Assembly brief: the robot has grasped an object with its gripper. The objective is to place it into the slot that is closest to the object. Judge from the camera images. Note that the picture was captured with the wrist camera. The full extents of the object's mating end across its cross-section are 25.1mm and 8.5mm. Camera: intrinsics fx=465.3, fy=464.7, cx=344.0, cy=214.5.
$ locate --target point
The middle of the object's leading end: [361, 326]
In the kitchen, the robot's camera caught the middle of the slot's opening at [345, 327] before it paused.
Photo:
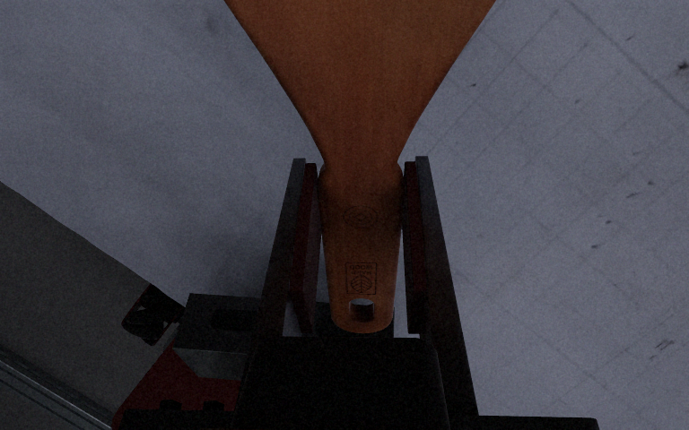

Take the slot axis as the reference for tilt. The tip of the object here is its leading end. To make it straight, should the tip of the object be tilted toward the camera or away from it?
The tip should be tilted 4° away from the camera.

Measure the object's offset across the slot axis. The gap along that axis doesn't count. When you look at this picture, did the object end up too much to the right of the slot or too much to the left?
right

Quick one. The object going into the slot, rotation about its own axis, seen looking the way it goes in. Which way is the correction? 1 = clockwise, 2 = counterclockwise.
1

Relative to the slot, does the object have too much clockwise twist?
No.
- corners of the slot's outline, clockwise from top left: [317, 315], [376, 319], [375, 340], [314, 336]
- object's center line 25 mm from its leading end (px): [361, 296]
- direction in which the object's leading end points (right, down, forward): [0.03, 0.65, 0.76]
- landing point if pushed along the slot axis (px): [362, 328]
